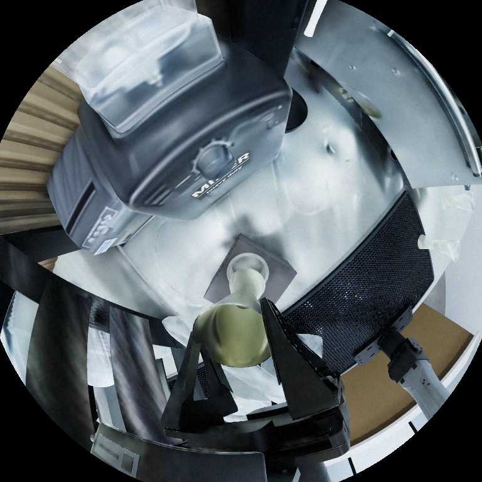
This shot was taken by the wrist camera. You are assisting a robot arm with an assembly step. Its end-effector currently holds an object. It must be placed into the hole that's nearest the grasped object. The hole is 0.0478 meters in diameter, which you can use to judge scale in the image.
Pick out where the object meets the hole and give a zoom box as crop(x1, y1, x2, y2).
crop(160, 230, 320, 390)
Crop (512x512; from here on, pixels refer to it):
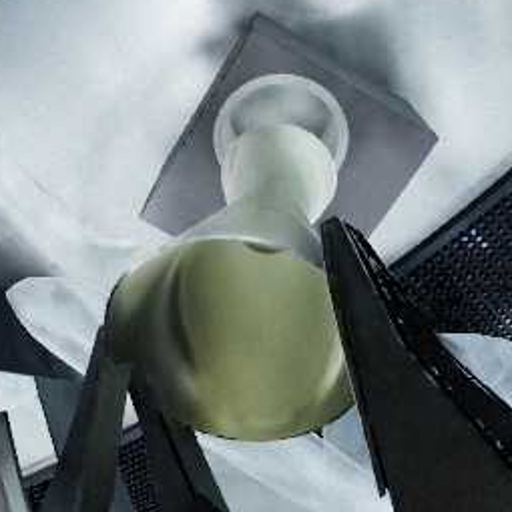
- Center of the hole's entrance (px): [281, 139]
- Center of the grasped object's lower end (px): [278, 178]
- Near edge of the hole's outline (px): [278, 83]
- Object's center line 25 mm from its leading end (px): [271, 207]
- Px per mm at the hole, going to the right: 2.4
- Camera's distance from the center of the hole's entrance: 23.8 cm
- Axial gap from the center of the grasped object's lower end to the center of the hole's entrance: 23.2 mm
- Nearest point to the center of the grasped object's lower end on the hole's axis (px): [282, 160]
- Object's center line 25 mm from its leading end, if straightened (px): [279, 207]
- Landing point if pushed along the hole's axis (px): [277, 156]
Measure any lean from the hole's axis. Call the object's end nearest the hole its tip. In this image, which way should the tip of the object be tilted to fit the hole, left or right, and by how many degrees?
Left, 6.3 degrees
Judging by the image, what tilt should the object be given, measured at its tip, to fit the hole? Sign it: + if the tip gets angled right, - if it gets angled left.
-6.3°
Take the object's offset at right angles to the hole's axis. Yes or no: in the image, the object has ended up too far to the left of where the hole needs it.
Yes
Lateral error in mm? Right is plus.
-1.8 mm
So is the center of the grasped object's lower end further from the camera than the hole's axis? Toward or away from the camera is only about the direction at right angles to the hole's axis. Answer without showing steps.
Yes
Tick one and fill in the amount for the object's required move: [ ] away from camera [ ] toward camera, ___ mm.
Toward camera, 7.3 mm
